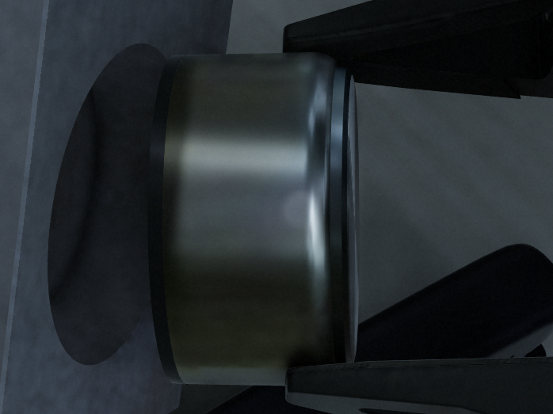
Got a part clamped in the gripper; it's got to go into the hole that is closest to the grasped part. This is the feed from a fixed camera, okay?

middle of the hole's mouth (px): (121, 205)
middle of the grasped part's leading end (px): (176, 219)
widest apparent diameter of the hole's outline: 326 px
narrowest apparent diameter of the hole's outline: 123 px
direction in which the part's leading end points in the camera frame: [-0.99, 0.00, 0.17]
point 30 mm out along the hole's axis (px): (250, 229)
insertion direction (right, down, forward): [-0.92, -0.17, 0.35]
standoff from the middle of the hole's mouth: 13.5 mm
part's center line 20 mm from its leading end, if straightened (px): (263, 235)
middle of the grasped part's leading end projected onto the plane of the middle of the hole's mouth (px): (119, 208)
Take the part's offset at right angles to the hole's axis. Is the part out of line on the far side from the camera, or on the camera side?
On the camera side, 0.9 mm.
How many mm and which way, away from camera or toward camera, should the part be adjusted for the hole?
0.9 mm away from the camera.
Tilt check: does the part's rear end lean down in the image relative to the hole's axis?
no
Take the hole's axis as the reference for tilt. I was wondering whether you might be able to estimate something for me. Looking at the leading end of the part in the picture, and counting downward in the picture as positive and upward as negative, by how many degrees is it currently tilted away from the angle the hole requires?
+11°
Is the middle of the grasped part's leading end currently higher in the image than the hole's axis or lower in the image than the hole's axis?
lower
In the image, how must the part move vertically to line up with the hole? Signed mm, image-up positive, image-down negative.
+0.7 mm
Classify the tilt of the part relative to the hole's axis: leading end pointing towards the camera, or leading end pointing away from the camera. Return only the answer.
towards
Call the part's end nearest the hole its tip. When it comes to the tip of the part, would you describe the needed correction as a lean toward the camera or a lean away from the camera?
Away
